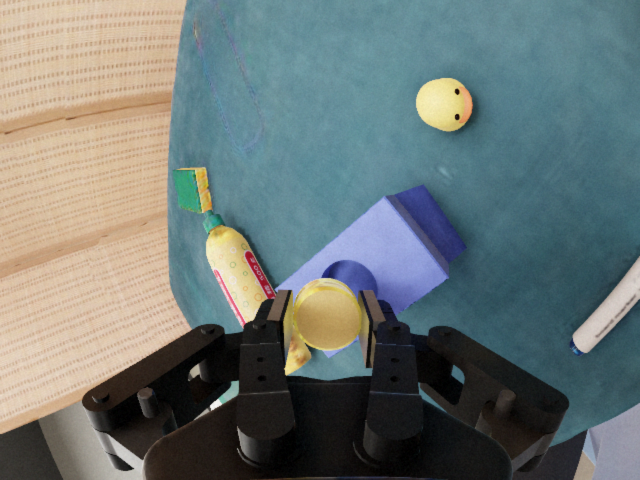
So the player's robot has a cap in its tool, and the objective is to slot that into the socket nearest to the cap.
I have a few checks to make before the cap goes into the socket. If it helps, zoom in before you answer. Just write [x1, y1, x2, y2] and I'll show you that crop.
[290, 210, 420, 340]
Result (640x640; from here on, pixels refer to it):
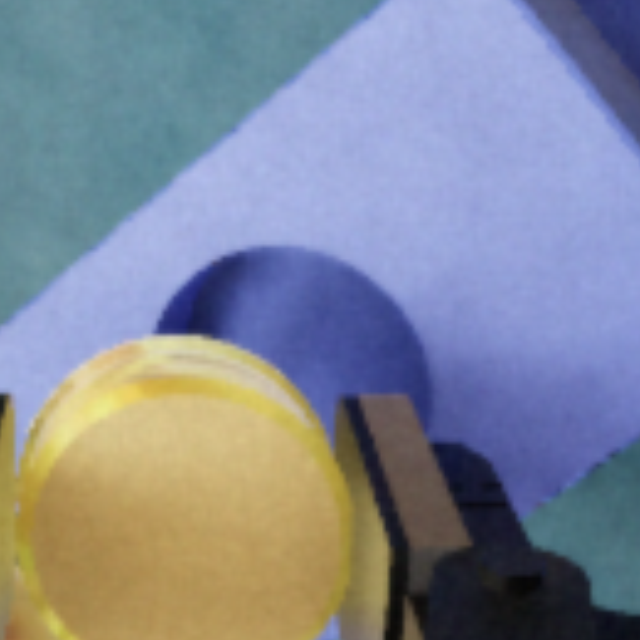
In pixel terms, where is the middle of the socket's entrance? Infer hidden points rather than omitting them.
[286, 388]
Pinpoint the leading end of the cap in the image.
[176, 488]
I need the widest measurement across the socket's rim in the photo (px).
293 px
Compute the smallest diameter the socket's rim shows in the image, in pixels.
267 px
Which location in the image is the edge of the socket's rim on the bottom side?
[282, 525]
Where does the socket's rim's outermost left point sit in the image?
[147, 373]
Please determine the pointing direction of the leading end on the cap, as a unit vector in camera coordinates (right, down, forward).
[0.00, -0.01, 1.00]
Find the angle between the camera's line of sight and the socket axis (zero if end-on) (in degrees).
23.8°
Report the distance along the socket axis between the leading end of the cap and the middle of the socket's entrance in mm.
24.7 mm
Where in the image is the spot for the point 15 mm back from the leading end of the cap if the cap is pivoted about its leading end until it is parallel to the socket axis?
[122, 540]
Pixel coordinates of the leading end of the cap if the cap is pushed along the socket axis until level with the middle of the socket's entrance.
[248, 417]
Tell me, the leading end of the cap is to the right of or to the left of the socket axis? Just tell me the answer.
Left
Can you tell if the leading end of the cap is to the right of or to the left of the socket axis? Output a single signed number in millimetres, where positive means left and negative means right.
+4.6
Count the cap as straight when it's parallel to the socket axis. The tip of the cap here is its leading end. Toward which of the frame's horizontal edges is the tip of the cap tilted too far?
Toward the bottom edge
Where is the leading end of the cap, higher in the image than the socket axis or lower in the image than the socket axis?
Lower
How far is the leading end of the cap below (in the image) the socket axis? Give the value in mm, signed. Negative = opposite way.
+4.1
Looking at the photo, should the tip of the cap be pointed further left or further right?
It should be pointed further right.
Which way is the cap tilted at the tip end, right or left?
Left
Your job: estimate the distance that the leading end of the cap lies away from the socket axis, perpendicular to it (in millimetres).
6.2 mm
